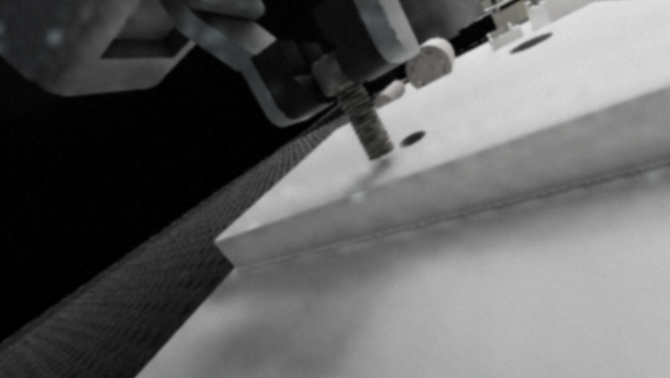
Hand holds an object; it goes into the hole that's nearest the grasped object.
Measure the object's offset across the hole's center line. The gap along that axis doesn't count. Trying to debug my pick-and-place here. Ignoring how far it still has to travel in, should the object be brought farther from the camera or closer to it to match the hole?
Farther
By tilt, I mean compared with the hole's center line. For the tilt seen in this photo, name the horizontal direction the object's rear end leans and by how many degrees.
Right, 2°
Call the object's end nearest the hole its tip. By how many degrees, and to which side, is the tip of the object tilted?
2° to the left
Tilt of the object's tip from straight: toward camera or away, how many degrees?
Toward, 9°
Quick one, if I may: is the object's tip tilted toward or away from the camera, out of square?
Toward
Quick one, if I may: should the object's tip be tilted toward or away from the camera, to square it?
Away
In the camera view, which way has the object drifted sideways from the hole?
To the left
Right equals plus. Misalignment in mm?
-9.3 mm
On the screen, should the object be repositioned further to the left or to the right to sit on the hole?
It should be repositioned further to the right.
